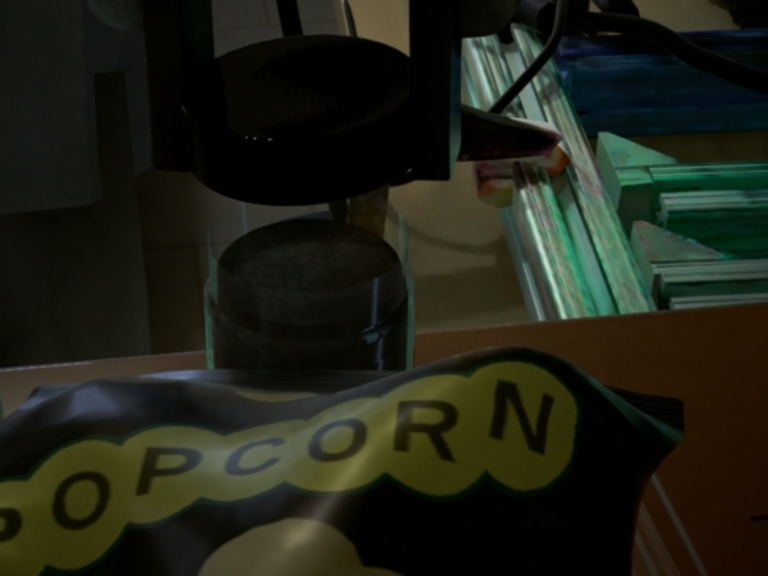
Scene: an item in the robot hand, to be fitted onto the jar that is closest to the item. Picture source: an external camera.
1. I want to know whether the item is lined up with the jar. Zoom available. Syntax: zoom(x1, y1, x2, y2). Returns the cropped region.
zoom(120, 0, 510, 390)
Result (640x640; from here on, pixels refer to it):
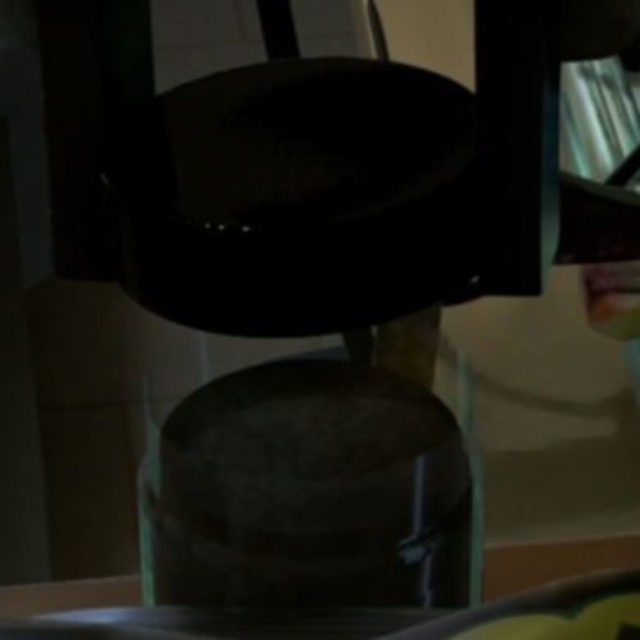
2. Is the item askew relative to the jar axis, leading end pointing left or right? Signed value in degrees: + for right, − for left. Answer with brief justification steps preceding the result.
Leading end at (307, 240)
10 mm back along its center line: (298, 162)
If it were straight, that would be at (305, 163)
The difference has a component of 7.1 px left
At about 8.97 px/mm, that's 7.1 / 8.97 = 0.8 mm
Its top leans asin(0.8 / 10) = 5° that way, so its leading end points right
Final answer: 5
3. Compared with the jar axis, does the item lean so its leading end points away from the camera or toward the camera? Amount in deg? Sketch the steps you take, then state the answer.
If it were straight, the item would be seen about 59° from end-on
It's seen about 62° from end-on
Its top leans 62 - 59 = 3° away from the camera, so its leading end points toward the camera
Final answer: Toward, 3 degrees
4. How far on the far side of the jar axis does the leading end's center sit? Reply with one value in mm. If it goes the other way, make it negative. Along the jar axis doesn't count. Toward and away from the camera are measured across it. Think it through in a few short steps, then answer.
Leading end at (307, 240), jar at (310, 442)
Gap along the axis ≈ 28.3 mm
Pushed straight on, it lands at (311, 444)
Its miss has a component of 2.6 px toward the camera
Scale that way ≈ 4.8 px/mm
Offset = 2.6 / 4.8 = 0.5 mm
Final answer: -0.5
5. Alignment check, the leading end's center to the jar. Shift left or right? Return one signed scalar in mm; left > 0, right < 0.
0.1
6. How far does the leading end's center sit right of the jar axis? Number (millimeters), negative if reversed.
0.1
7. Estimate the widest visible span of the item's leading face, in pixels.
392 px
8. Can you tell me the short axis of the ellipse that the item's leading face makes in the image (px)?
184 px
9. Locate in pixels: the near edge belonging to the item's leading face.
(308, 339)
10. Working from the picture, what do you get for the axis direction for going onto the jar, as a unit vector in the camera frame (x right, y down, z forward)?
[-0.01, 0.81, 0.58]
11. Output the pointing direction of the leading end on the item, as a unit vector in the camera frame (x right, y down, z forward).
[0.07, 0.84, 0.54]
